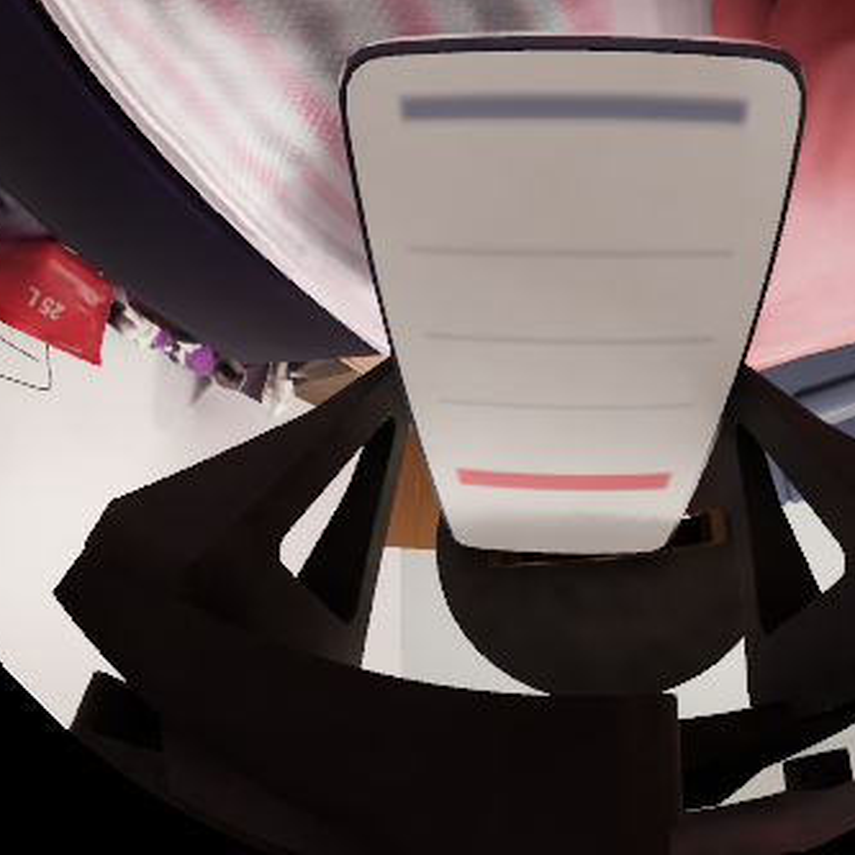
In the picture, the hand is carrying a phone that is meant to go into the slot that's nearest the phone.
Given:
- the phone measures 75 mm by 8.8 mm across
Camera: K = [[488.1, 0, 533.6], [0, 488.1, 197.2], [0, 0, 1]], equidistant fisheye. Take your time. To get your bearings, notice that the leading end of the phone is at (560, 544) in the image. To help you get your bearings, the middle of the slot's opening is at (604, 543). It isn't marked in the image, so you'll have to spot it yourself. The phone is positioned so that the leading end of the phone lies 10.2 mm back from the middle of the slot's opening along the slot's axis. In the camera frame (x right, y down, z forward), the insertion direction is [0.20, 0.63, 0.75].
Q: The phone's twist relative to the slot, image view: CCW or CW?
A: CW
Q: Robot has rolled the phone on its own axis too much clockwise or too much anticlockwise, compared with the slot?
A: clockwise
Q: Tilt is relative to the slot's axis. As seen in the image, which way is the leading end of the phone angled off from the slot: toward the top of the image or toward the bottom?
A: bottom
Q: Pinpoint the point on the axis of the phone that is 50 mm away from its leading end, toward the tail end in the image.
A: (563, 475)
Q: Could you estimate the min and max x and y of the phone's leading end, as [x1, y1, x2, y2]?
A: [464, 529, 656, 554]
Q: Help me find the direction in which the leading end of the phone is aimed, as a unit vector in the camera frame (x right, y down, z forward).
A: [0.02, 0.90, 0.44]
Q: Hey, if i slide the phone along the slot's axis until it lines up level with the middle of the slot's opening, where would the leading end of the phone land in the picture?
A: (564, 543)
